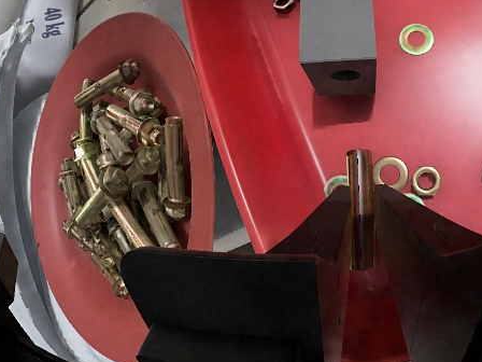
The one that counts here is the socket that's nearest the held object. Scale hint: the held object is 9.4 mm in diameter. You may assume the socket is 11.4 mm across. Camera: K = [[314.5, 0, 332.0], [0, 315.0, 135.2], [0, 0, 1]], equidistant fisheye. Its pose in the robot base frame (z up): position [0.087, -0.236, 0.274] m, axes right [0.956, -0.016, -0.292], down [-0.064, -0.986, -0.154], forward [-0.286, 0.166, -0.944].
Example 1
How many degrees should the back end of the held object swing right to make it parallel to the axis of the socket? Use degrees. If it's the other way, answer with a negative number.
-1
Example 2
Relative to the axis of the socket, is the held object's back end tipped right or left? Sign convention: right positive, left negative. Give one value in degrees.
1
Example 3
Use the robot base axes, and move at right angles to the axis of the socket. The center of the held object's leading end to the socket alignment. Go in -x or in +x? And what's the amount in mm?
-x, 3.1 mm
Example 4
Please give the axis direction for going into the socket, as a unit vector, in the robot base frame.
[0.00, 1.00, 0.00]
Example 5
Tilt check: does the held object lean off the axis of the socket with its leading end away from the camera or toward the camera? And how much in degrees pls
Away, 7°
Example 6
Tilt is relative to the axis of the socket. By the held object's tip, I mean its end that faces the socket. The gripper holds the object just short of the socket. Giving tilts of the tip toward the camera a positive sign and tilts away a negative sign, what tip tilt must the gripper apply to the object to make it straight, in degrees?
+7°
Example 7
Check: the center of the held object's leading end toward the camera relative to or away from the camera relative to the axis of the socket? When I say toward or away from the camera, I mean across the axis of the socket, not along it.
Away
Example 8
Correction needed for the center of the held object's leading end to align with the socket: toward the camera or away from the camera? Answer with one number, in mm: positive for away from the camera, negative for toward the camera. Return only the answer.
-3.6
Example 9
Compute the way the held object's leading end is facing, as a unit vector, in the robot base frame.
[-0.04, 0.99, -0.11]
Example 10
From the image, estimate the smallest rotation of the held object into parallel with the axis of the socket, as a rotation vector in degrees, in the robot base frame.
[6, 0, -2]
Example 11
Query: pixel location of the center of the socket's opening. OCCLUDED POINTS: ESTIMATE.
(345, 75)
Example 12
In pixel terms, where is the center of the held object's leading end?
(358, 151)
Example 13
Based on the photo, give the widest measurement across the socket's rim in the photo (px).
30 px
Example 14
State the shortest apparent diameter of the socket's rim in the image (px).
11 px
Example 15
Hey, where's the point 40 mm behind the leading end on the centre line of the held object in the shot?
(362, 262)
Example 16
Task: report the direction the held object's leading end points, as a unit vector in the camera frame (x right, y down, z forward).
[-0.02, -0.96, 0.28]
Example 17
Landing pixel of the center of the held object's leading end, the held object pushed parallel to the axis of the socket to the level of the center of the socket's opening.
(356, 78)
